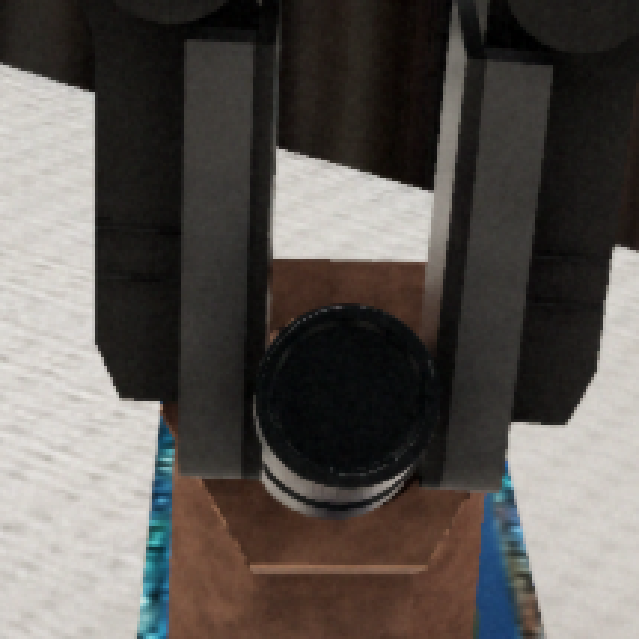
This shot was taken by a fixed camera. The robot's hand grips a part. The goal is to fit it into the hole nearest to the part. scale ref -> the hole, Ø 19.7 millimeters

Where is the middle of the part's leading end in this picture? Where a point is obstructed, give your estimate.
(332, 434)
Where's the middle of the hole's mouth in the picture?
(339, 412)
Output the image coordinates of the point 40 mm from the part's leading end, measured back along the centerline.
(346, 400)
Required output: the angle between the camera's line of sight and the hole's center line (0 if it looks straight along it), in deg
5°
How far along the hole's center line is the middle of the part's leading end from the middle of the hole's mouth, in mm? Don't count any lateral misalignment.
Can't tell exactly from nearly end-on: probably 0 to 13 mm. A look from the side would settle it.
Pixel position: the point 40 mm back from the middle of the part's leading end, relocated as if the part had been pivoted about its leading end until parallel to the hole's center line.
(340, 394)
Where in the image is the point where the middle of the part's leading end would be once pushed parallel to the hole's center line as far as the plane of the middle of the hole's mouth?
(332, 438)
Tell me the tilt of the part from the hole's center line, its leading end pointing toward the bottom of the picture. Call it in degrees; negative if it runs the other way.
-1
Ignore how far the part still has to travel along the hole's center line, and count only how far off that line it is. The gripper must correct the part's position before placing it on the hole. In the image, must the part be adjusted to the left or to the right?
To the right
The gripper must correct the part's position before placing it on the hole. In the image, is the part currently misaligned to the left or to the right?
To the left
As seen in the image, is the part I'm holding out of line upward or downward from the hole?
downward
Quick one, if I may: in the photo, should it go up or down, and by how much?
Up, 2.5 mm
